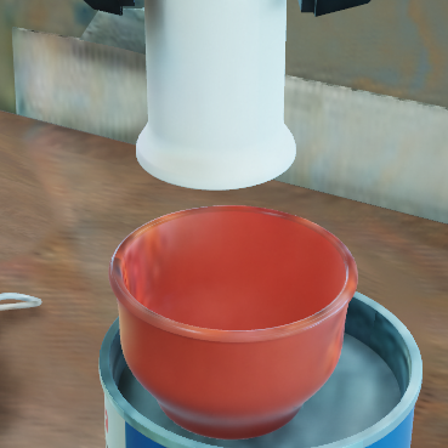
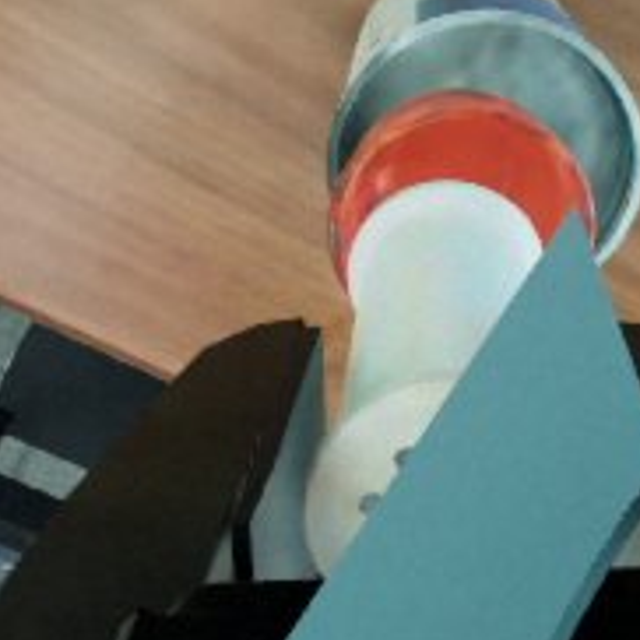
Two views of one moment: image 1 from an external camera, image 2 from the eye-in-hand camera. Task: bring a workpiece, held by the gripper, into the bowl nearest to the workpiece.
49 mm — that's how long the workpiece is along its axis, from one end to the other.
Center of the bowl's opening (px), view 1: (233, 265)
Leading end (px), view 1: (215, 152)
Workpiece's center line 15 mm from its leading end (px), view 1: (215, 78)
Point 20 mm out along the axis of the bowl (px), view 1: (235, 172)
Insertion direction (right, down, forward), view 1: [-0.02, 0.84, 0.54]
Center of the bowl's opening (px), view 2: (462, 234)
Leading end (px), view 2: (446, 272)
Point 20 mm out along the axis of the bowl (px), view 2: (468, 294)
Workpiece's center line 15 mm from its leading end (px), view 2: (448, 326)
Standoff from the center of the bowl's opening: 21.6 mm
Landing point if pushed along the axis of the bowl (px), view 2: (442, 210)
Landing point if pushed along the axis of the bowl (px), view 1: (214, 252)

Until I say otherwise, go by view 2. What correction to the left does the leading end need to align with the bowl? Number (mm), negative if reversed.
-3.0

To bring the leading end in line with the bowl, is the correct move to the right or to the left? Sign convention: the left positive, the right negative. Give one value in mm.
-3.0

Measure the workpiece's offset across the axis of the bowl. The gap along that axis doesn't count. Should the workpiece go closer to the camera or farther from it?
Farther

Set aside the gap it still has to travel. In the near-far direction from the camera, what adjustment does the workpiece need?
Move it farther from the camera.

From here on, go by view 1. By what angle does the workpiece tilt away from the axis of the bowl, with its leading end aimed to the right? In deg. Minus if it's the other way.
1
